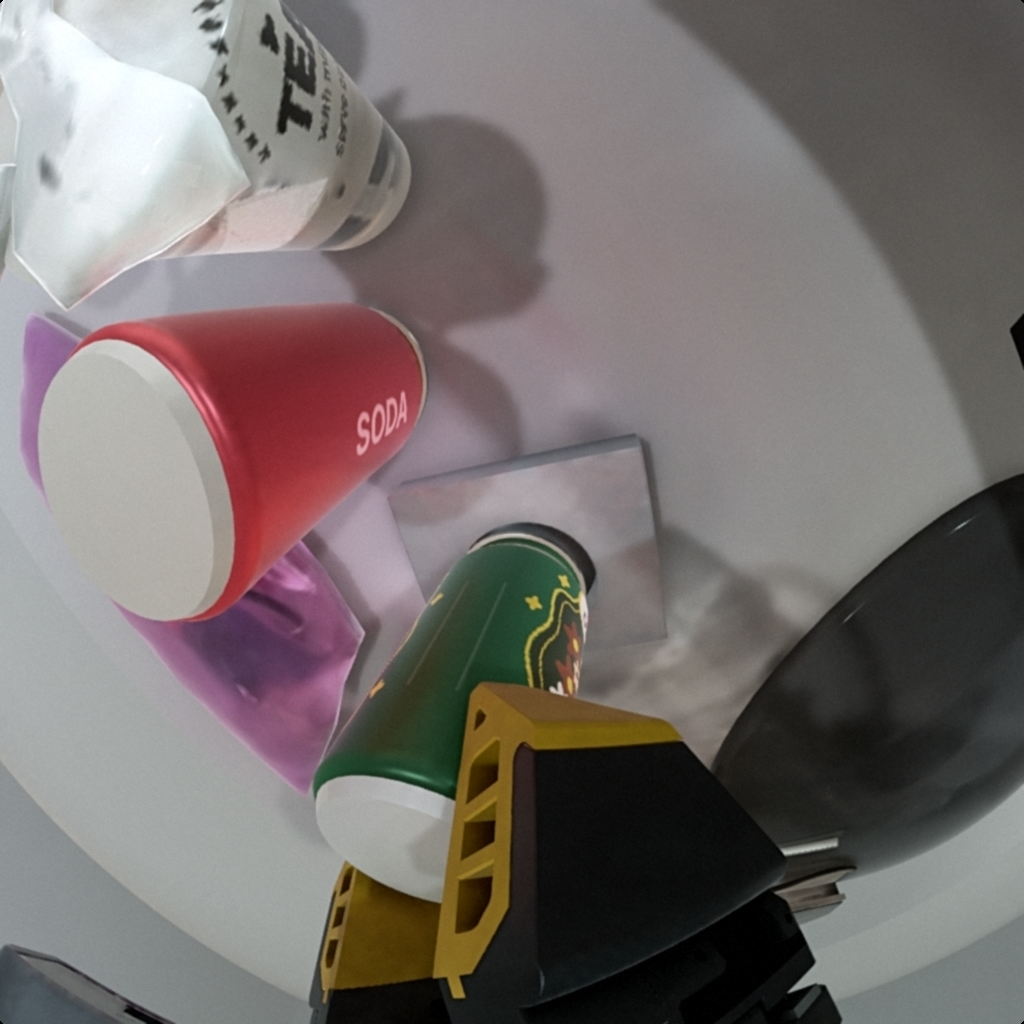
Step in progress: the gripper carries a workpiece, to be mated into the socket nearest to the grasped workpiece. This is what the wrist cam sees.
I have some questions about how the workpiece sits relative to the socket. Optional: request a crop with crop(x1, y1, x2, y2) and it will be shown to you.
crop(230, 410, 740, 920)
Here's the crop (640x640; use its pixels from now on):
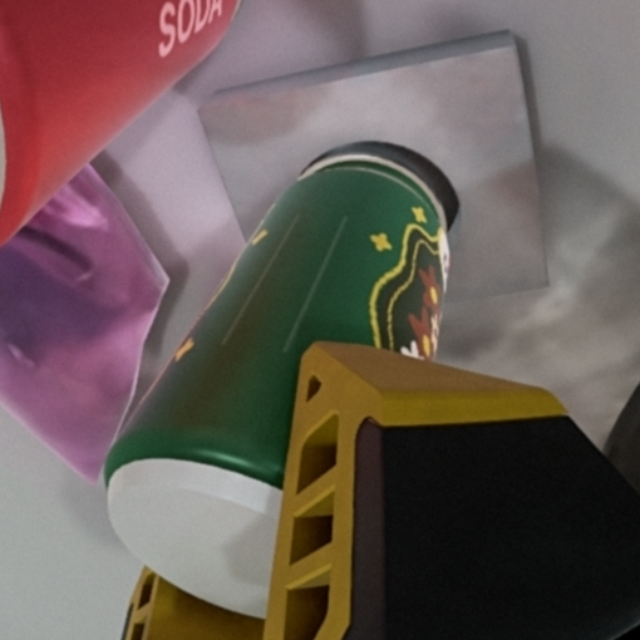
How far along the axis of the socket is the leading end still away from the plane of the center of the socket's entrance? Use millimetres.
4 mm
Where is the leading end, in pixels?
[365, 226]
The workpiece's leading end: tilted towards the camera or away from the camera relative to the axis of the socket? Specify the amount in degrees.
Away, 1°
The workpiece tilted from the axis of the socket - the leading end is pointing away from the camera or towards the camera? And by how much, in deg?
Away, 1°
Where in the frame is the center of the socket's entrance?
[374, 220]
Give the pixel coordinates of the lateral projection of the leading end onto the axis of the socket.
[373, 226]
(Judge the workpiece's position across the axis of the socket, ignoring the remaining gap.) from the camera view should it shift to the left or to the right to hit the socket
to the right
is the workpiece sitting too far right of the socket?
no
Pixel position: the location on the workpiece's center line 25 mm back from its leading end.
[348, 269]
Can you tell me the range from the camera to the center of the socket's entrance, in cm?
20.5 cm
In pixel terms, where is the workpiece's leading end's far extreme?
[353, 289]
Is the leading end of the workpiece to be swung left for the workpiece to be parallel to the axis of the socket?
Yes
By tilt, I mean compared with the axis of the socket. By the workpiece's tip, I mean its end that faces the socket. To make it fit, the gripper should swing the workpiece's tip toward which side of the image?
Left
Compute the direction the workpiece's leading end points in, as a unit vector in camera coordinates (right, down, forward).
[0.21, -0.37, 0.91]
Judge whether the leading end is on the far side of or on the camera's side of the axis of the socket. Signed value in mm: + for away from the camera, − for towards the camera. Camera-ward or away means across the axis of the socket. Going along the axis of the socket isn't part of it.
0
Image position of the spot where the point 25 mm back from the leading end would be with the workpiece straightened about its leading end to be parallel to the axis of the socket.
[356, 271]
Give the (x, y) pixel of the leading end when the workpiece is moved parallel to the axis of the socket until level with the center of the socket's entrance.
[366, 219]
